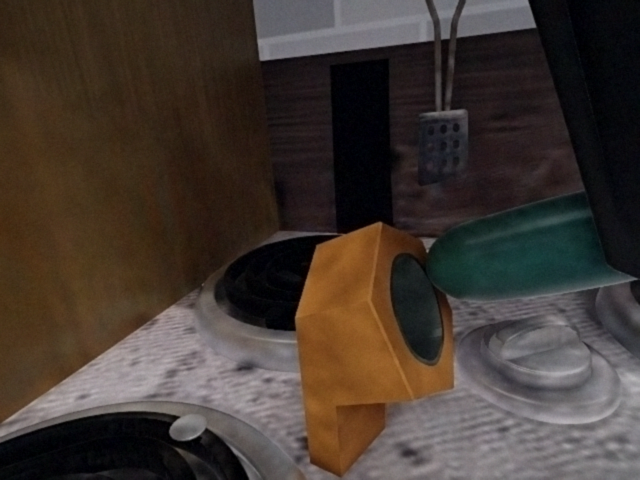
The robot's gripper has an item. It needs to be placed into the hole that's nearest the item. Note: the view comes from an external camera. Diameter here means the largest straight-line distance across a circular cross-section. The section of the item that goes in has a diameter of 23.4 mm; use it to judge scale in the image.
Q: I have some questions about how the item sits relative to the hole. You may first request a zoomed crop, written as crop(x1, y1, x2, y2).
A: crop(340, 170, 640, 470)
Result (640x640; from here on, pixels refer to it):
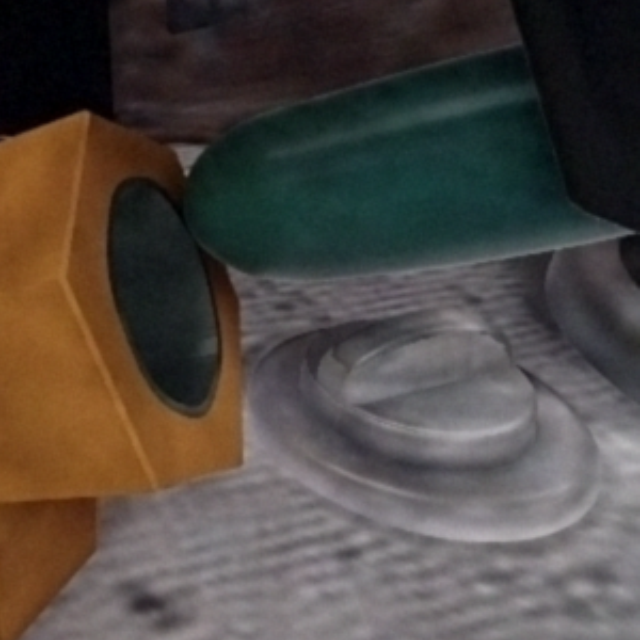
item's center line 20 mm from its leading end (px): (336, 183)
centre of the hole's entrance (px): (168, 291)
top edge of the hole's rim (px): (138, 184)
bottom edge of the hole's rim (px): (200, 405)

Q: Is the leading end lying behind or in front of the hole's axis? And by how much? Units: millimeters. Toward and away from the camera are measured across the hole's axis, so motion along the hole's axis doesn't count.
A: 12 mm behind

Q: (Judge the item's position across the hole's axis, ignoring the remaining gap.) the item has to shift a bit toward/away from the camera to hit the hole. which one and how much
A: toward, 12 mm

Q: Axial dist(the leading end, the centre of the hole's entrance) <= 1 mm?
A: yes
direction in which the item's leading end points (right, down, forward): [-0.81, 0.25, 0.54]
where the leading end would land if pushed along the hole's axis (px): (183, 216)
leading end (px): (187, 215)

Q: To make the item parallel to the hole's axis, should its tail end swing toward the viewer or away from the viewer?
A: toward

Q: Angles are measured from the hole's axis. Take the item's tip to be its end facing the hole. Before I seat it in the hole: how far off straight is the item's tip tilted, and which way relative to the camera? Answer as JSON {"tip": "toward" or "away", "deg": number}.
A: {"tip": "toward", "deg": 2}

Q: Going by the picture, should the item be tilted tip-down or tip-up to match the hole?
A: tip-down

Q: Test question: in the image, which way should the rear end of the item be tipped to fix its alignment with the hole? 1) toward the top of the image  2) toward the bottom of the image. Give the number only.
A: 1
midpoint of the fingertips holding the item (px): (607, 152)
